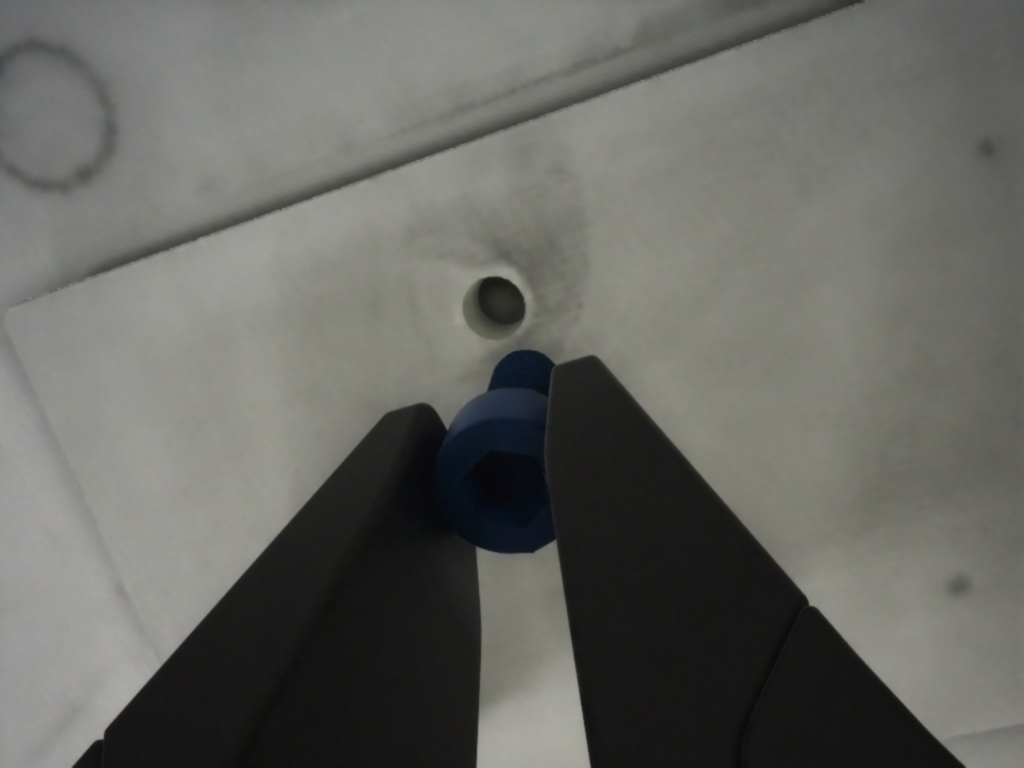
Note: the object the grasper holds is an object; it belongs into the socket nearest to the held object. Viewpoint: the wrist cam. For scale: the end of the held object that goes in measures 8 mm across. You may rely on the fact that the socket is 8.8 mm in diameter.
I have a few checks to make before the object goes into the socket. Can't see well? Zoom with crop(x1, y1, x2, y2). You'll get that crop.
crop(400, 190, 710, 500)
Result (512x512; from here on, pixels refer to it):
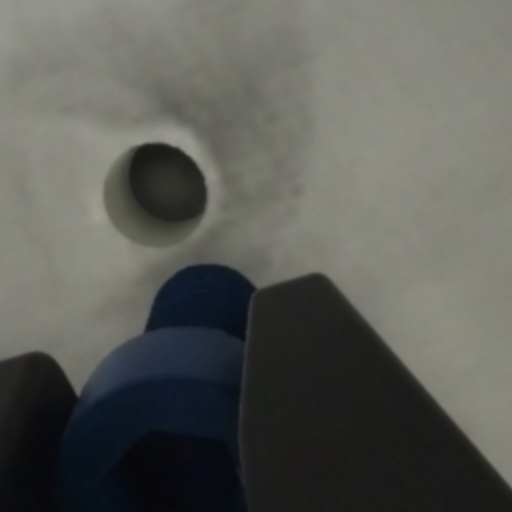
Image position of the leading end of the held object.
(208, 316)
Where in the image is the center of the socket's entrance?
(155, 195)
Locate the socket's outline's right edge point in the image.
(206, 195)
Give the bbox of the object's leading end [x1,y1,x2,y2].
[152, 261, 265, 368]
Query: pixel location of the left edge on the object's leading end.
(151, 315)
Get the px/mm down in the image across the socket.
11.5
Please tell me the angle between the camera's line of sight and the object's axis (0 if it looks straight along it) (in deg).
19
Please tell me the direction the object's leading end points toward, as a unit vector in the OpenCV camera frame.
[0.08, -0.32, 0.94]
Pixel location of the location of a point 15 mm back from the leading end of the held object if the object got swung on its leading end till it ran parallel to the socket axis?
(184, 373)
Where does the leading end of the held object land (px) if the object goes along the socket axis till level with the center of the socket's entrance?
(230, 264)
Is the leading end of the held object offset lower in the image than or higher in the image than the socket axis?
lower
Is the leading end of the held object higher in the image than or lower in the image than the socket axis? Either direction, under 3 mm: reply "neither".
lower
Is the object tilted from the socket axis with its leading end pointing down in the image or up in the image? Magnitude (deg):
5 deg up
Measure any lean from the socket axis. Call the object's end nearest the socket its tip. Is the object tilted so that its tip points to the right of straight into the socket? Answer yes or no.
no
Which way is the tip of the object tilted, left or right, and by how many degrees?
Left, 2 degrees
